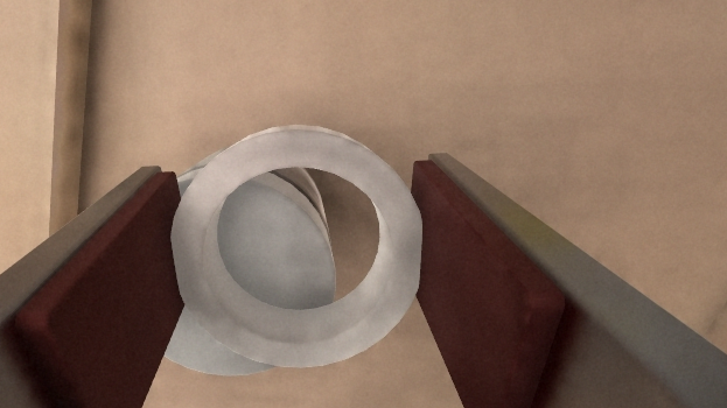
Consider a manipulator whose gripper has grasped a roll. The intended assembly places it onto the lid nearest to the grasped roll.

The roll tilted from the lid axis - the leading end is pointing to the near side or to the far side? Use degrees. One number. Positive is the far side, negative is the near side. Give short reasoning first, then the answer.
Leading end at (298, 237)
10 mm back along its center line: (298, 255)
If it were straight, that would be at (298, 256)
The difference has a component of 0.1 px to the near side
At about 5.06 px/mm, that's 0.1 / 5.06 = 0.0 mm
Its back end leans asin(0.0 / 10) = 0° that way
Answer: 0
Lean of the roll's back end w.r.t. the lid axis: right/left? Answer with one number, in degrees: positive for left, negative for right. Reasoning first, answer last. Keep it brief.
Leading end at (298, 237)
10 mm back along its center line: (298, 255)
If it were straight, that would be at (298, 256)
The difference has a component of 0.4 px left
At about 5.44 px/mm, that's 0.4 / 5.44 = 0.1 mm
Its back end leans asin(0.1 / 10) = 1° that way, so its leading end points right
Answer: 1
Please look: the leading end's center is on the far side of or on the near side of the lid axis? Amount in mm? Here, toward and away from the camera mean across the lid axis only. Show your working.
Leading end at (298, 237), lid at (225, 287)
Gap along the axis ≈ 0.8 mm
Pushed straight on, it lands at (298, 236)
Its miss has a component of 65.3 px to the near side
Scale that way ≈ 4.27 px/mm
Offset = 65.3 / 4.27 = 15.3 mm
Answer: 15.3 mm to the near side
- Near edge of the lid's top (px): (246, 179)
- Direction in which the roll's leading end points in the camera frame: [0.00, -0.34, 0.94]
